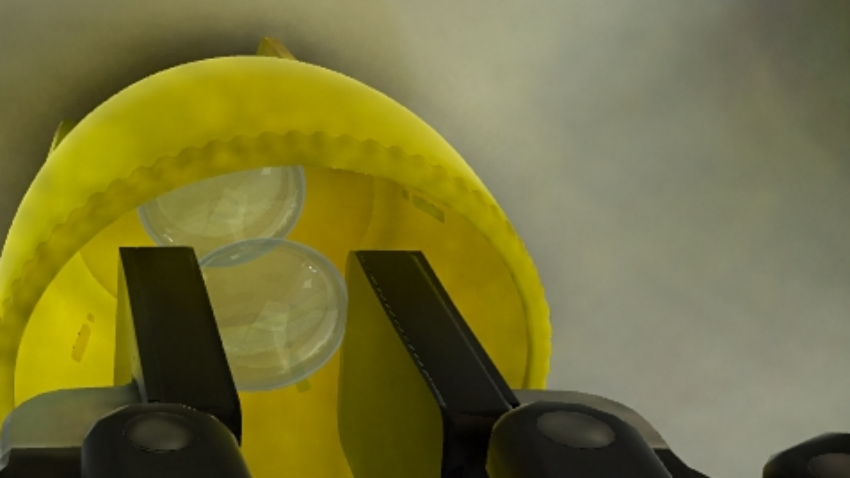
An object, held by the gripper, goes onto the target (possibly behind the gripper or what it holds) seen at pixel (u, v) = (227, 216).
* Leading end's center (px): (254, 297)
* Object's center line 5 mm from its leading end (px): (261, 333)
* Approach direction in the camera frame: [-0.04, -0.48, 0.88]
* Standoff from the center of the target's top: 19 mm
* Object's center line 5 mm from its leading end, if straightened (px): (262, 327)
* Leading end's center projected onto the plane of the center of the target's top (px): (226, 198)
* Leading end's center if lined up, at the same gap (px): (255, 316)
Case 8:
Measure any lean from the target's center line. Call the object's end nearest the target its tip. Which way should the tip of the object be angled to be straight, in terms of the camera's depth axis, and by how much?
Away from the camera, 9°
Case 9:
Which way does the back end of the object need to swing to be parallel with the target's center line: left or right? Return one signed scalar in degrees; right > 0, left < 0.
4
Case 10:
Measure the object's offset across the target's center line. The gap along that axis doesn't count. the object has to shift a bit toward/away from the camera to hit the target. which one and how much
away, 2 mm
